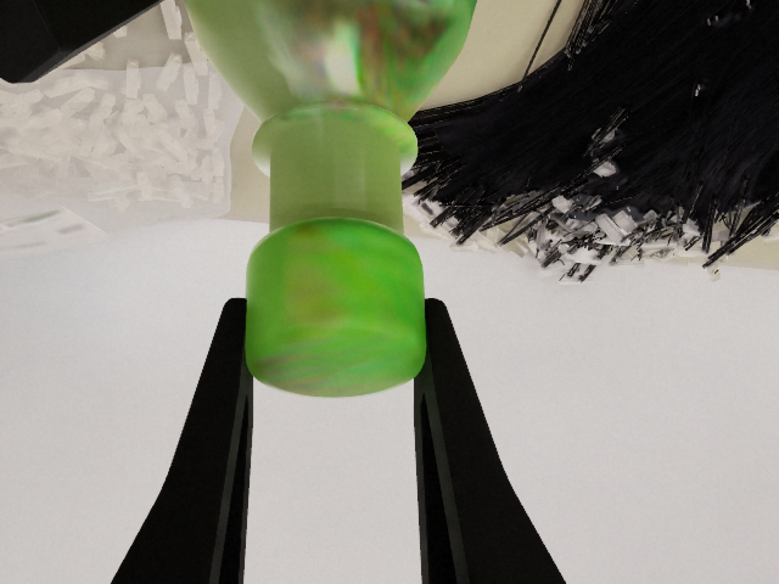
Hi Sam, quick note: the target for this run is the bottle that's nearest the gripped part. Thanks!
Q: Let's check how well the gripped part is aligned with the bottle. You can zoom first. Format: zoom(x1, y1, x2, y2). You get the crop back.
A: zoom(130, 100, 420, 390)
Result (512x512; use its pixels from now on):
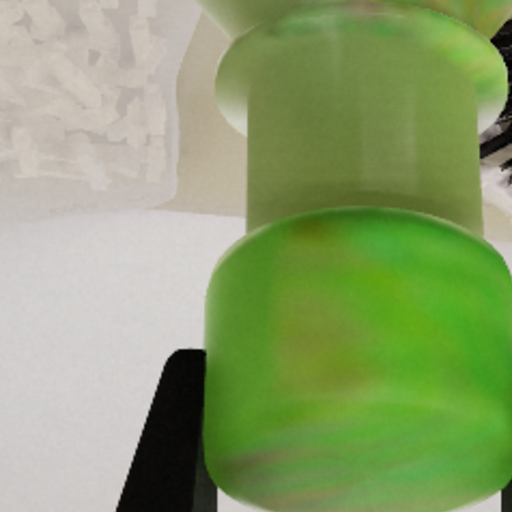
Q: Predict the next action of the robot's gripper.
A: Swing the gripped part's rear end 10 degrees farther from the camera, pivoting on its leading end. Move the gripped part 0.004 m farther from the camera. Then guide it straight on.
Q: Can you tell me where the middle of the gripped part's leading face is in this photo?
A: [362, 293]
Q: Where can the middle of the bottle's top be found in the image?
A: [365, 241]
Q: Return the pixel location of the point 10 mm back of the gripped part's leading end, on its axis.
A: [363, 383]
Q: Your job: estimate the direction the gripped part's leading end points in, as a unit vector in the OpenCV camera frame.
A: [-0.04, -0.87, 0.49]
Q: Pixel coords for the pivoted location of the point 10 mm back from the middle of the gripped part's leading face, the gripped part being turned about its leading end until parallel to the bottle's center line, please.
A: [363, 390]
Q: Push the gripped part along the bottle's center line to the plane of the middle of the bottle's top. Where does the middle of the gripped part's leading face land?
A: [361, 226]
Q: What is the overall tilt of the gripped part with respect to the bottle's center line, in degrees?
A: 10
